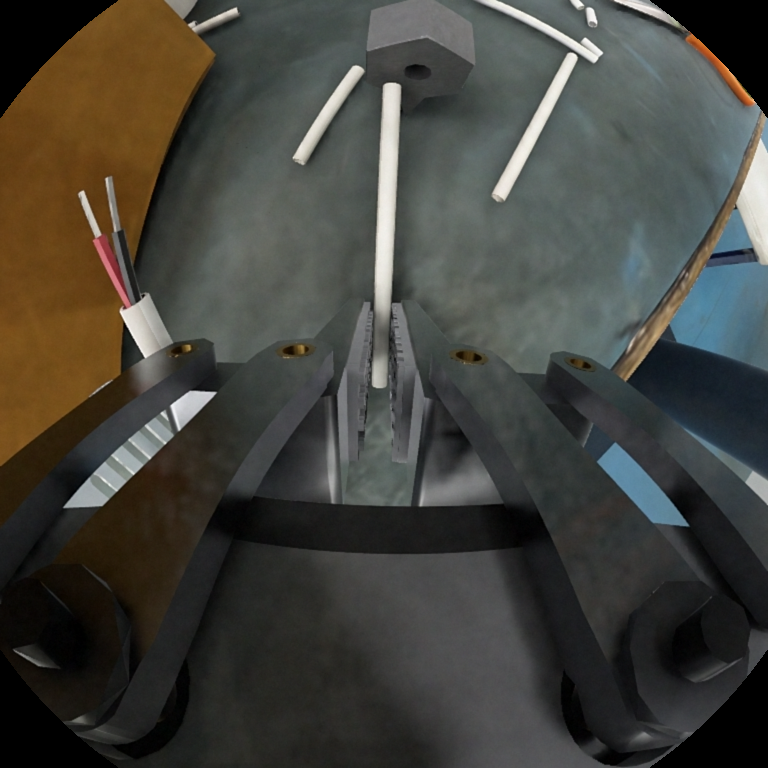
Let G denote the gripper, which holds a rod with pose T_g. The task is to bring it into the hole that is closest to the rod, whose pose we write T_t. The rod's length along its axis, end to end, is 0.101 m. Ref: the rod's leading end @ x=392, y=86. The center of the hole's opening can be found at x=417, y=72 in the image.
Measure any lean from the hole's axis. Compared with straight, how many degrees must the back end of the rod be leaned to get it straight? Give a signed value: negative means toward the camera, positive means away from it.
-12°

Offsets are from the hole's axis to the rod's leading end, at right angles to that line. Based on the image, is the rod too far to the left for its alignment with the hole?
Yes

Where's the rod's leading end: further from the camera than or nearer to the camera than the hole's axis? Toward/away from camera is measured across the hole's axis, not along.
further
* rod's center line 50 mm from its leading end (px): x=385, y=236
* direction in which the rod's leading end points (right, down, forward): [0.04, -0.88, -0.47]
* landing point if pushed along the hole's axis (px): x=392, y=76
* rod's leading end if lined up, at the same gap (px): x=417, y=81
